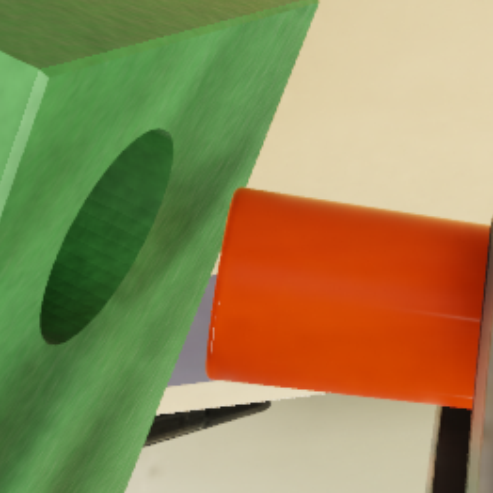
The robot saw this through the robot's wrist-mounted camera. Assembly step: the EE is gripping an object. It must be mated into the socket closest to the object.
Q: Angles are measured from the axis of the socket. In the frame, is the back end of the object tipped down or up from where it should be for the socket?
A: up
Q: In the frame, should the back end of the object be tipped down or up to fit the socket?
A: down
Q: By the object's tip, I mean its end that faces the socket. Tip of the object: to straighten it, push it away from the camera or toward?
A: Away
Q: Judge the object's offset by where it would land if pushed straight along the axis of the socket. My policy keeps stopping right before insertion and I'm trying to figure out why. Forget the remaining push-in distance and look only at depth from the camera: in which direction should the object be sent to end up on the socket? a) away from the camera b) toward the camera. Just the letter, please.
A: b
